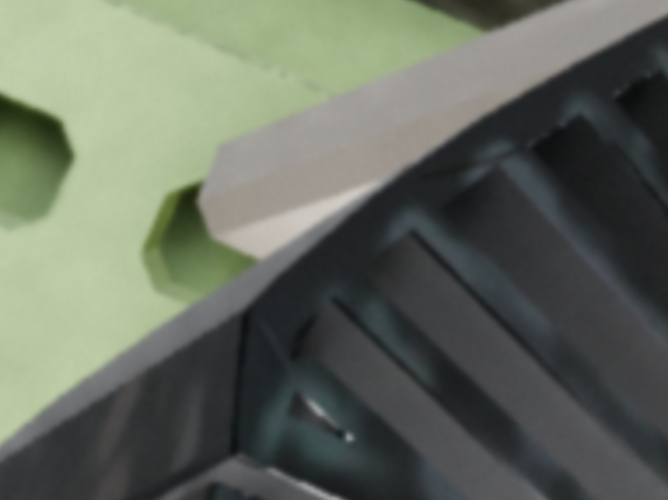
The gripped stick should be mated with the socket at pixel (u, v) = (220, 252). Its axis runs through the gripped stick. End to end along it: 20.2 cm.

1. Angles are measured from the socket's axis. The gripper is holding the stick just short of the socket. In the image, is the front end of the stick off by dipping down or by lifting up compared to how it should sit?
down
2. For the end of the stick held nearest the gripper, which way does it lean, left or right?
right
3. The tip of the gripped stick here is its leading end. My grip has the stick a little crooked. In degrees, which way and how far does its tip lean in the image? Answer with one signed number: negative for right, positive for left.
24.1°
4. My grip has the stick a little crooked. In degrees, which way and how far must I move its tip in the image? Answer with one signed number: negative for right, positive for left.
-24.1°
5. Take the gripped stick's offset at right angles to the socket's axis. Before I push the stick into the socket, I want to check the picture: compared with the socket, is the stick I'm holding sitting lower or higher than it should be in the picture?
higher
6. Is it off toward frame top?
Yes
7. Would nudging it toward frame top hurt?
Yes
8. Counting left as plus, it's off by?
-5.0 mm
